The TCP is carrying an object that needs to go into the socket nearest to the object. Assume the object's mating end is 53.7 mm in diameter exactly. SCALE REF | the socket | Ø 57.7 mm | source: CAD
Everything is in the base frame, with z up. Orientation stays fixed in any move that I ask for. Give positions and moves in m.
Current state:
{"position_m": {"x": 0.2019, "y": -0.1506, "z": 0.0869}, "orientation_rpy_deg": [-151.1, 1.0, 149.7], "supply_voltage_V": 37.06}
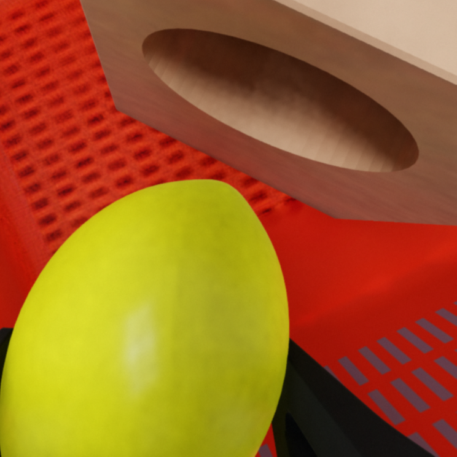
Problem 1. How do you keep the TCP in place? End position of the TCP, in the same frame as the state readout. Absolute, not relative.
{"x": 0.2019, "y": -0.1506, "z": 0.0869}
